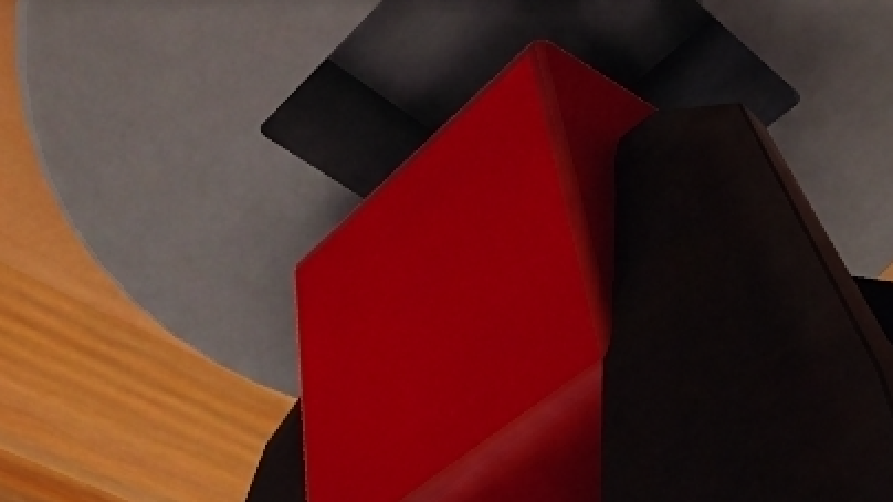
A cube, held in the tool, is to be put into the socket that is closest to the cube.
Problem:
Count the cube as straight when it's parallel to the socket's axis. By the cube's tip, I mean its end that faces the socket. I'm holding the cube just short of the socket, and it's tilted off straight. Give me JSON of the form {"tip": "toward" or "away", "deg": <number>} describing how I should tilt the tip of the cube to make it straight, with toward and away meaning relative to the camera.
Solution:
{"tip": "away", "deg": 7}
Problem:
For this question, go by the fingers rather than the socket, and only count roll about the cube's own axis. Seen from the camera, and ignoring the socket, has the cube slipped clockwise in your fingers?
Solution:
No
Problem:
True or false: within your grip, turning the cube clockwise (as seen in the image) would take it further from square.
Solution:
False
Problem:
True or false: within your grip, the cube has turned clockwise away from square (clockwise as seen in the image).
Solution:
False
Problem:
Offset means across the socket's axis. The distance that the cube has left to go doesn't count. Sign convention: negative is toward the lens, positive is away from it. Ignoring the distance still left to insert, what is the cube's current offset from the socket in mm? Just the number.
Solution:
5.4
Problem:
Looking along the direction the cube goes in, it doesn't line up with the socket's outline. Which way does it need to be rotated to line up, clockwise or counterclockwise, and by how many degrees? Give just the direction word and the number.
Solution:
clockwise 3
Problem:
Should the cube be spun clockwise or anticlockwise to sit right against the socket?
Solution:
clockwise
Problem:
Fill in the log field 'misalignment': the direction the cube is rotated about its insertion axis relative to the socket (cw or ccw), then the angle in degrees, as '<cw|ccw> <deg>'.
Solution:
ccw 3
